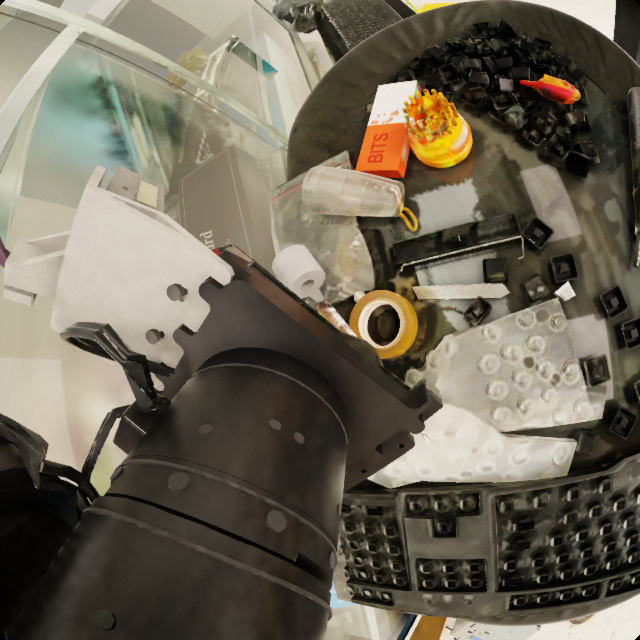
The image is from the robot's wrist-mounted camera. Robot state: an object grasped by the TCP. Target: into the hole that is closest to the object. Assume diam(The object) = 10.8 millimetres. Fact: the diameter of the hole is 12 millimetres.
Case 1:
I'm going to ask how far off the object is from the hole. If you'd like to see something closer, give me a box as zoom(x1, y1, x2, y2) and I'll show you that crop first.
zoom(260, 230, 370, 340)
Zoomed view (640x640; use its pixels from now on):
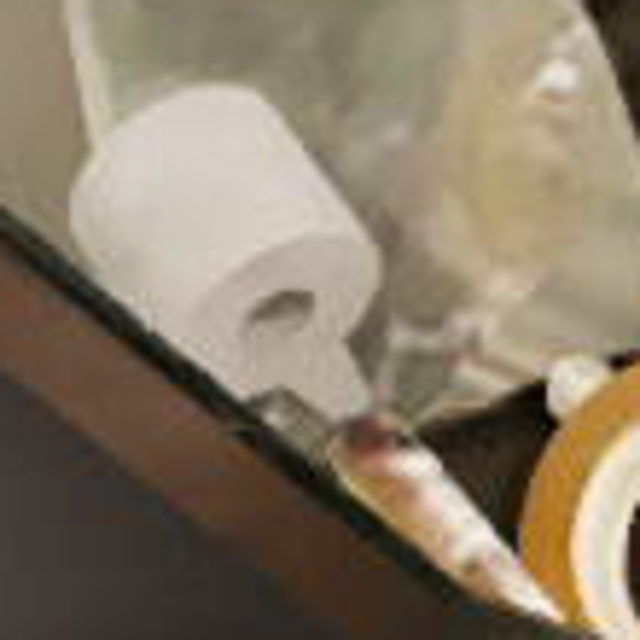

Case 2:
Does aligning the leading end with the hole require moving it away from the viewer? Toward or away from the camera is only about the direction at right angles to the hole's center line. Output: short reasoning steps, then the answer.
Leading end at x=357, y=435, hole at x=274, y=320
Gap along the axis ≈ 24.2 mm
Pushed straight in, it lands at x=261, y=293
Its miss has a component of 29.8 px toward the viewer
Scale that way ≈ 4.01 px/mm
Offset = 29.8 / 4.01 = 7.4 mm
Answer: Yes

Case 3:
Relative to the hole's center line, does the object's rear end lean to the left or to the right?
Right
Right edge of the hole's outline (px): x=312, y=294
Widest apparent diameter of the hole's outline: 92 px
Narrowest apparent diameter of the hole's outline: 46 px
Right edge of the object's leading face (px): x=389, y=411
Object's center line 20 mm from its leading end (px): x=453, y=555
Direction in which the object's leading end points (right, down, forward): [-0.55, -0.72, 0.42]
